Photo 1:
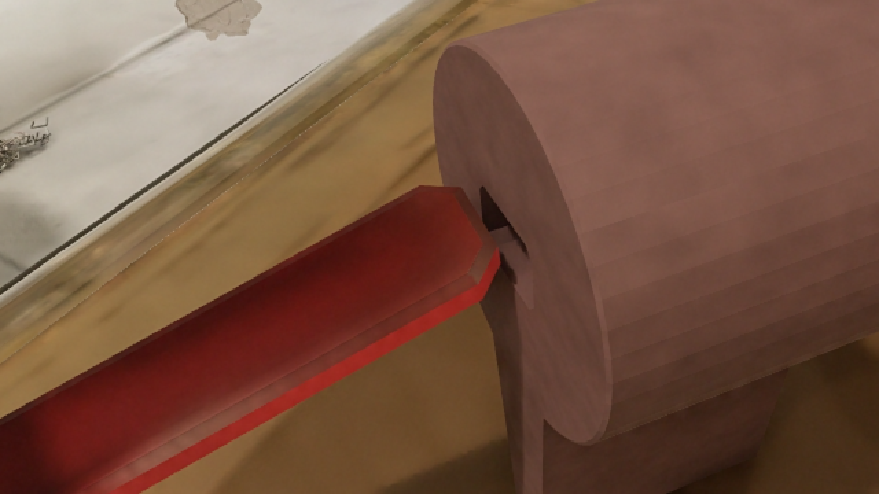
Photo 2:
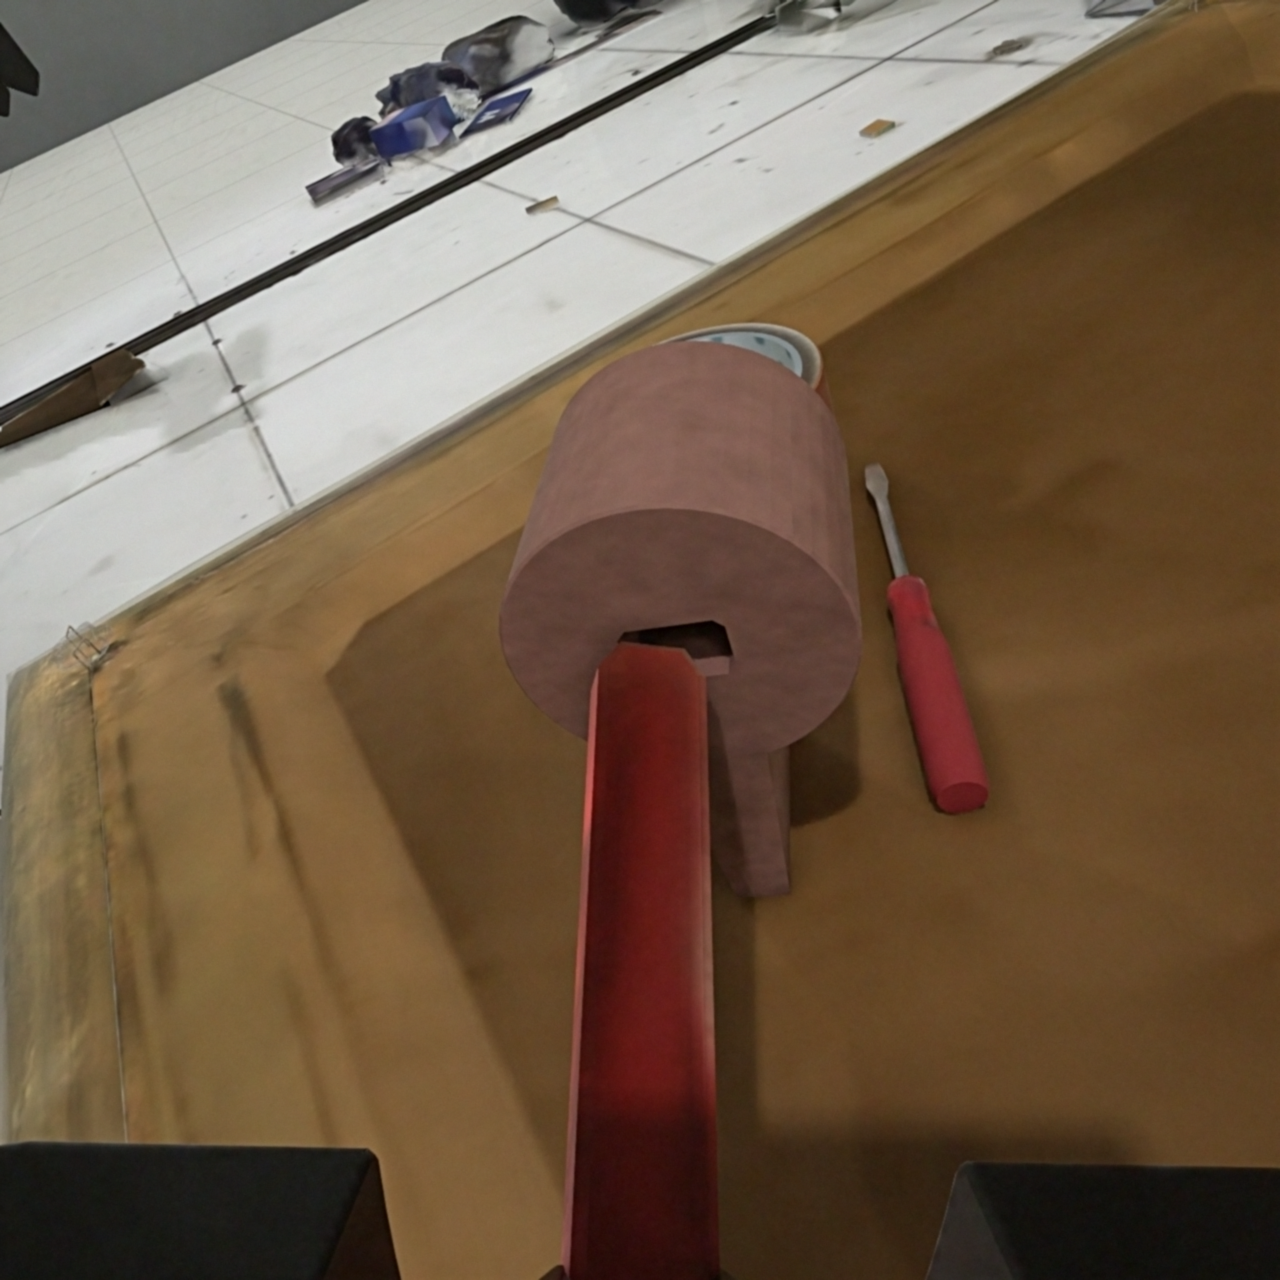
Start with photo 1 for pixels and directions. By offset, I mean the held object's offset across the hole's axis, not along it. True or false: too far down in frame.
False

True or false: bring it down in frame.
True

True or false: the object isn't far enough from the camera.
False

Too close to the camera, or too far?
Too far.

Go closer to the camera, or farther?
Closer.

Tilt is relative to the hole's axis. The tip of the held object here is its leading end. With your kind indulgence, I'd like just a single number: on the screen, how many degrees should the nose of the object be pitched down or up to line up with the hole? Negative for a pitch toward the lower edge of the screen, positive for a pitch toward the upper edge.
-10.4°

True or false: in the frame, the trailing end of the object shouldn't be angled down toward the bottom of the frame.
True

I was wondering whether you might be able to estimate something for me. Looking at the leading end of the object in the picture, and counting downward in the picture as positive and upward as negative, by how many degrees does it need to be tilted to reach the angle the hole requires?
+10.4°

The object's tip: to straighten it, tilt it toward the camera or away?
Away, by 8.8°.

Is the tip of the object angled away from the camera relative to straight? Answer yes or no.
no
